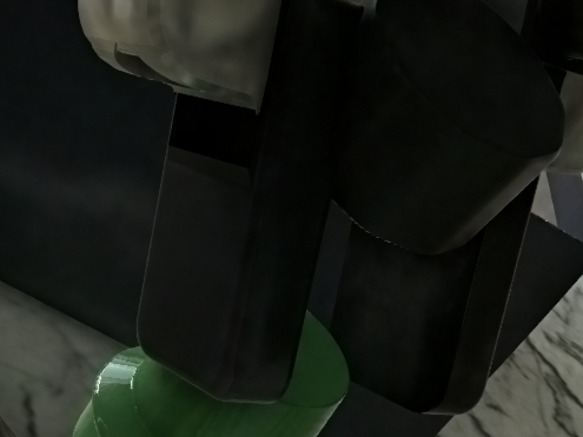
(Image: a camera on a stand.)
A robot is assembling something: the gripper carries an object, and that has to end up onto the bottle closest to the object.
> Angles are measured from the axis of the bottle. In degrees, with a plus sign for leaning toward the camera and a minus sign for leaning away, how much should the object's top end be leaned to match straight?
-11°
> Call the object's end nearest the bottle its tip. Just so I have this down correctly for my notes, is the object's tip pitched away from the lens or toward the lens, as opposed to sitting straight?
Away
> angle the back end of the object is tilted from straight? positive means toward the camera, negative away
+11°
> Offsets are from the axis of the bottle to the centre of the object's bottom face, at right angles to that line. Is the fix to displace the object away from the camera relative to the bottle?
No
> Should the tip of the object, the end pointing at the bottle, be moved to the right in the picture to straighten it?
Yes
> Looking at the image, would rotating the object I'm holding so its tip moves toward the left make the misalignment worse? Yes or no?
Yes
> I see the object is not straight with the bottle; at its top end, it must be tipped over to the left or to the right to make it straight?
It must be tipped to the left.
